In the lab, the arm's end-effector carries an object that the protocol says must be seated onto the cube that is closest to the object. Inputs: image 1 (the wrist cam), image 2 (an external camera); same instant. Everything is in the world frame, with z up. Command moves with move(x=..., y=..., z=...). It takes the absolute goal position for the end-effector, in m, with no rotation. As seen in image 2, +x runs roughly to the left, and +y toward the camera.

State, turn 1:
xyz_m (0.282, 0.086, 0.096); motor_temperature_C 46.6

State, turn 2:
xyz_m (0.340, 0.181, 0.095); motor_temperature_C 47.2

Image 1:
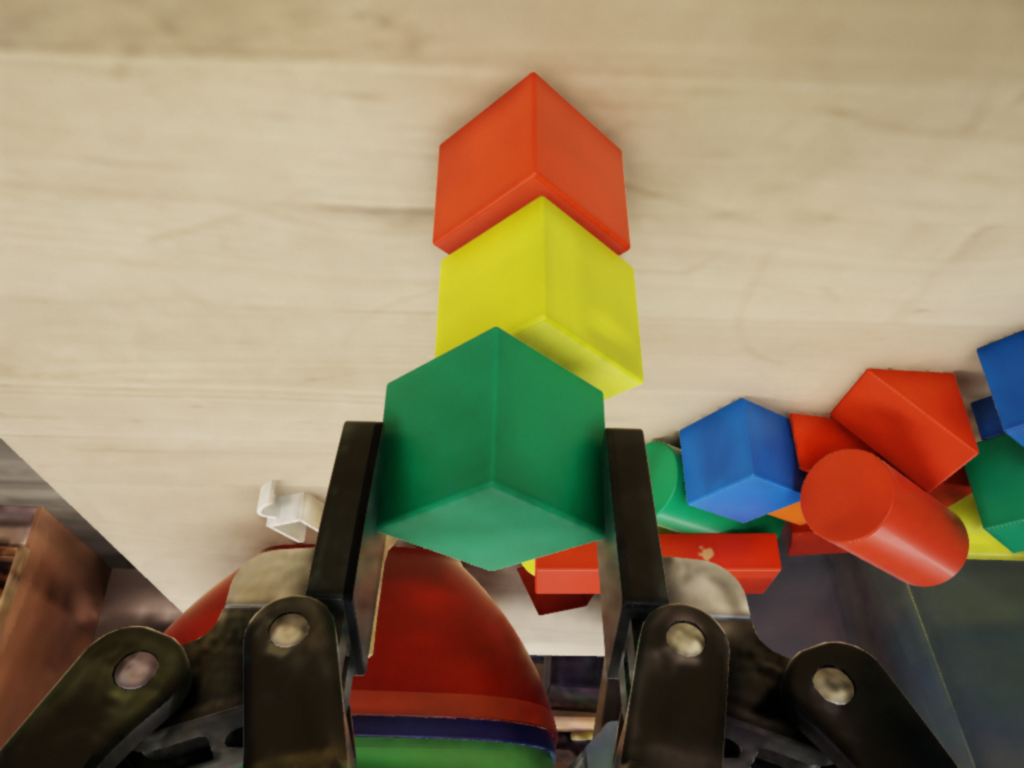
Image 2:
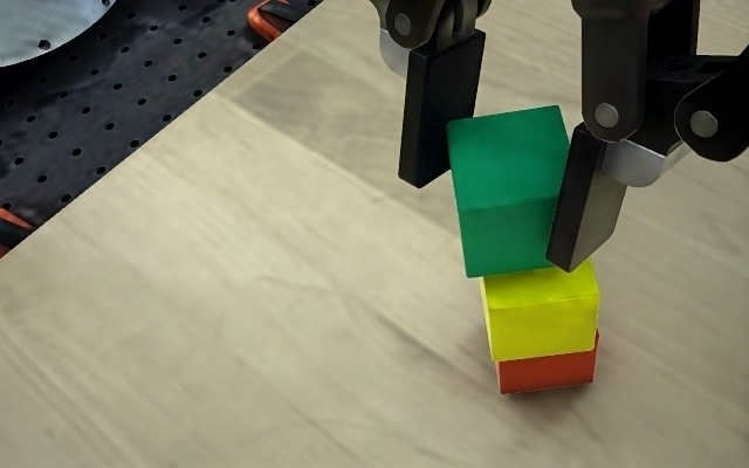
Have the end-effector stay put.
move(x=0.340, y=0.181, z=0.095)
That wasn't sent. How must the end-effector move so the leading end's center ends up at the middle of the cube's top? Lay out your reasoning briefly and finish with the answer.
Now at (0.340, 0.181, 0.095)
Move by (-0.004, 0.008, -0.003)
x: 0.340 - 0.004 = 0.336
y: 0.181 + 0.008 = 0.189
z: 0.095 - 0.003 = 0.092
Answer: move(x=0.336, y=0.189, z=0.092)
